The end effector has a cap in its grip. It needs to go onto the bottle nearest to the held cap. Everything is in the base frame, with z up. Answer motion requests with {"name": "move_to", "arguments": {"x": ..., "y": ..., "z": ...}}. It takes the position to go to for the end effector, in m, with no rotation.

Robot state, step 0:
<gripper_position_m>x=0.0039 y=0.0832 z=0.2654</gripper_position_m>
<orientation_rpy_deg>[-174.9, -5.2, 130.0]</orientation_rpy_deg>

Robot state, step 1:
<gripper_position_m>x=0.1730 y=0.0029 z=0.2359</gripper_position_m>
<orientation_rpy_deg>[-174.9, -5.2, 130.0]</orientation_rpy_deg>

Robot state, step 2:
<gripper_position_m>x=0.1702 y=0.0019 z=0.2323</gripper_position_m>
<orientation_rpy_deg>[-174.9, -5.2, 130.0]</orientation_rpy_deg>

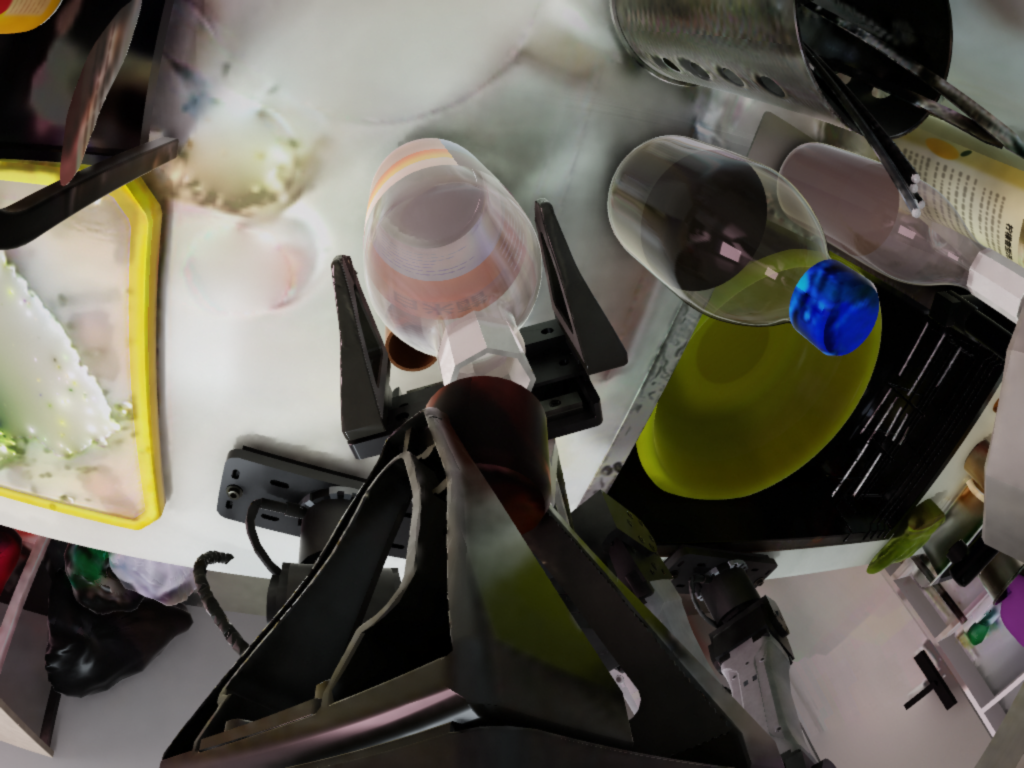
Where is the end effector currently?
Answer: x=0.1702 y=0.0019 z=0.2323
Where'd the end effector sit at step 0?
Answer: x=0.0039 y=0.0832 z=0.2654
